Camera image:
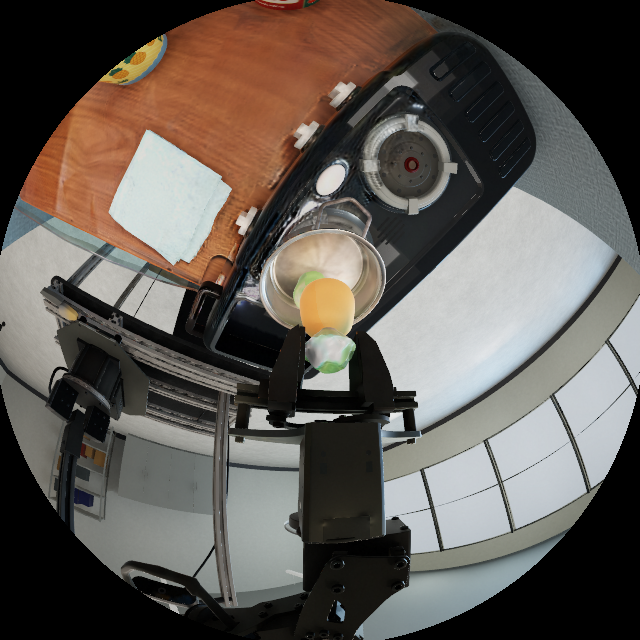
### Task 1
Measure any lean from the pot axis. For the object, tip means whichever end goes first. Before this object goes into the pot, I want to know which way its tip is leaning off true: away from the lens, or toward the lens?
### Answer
Toward the lens
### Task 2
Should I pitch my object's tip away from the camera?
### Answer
Yes.
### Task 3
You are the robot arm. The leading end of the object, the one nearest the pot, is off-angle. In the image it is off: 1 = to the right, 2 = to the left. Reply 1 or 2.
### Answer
1
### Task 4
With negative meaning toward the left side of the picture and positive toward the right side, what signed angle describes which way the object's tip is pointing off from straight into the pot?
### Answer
+8°
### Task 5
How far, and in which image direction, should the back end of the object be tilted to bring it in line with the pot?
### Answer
8° to the right
